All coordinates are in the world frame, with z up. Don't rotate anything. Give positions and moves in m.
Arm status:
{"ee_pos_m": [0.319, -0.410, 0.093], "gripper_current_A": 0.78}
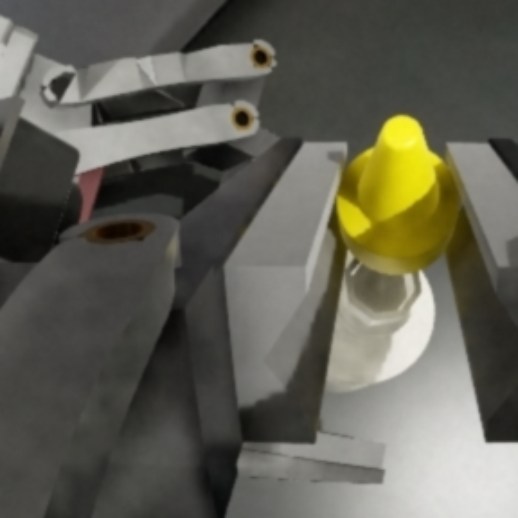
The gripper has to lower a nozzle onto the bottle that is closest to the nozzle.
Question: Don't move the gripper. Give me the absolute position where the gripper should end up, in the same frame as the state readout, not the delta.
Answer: [0.319, -0.410, 0.093]

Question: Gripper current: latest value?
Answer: 0.78 A
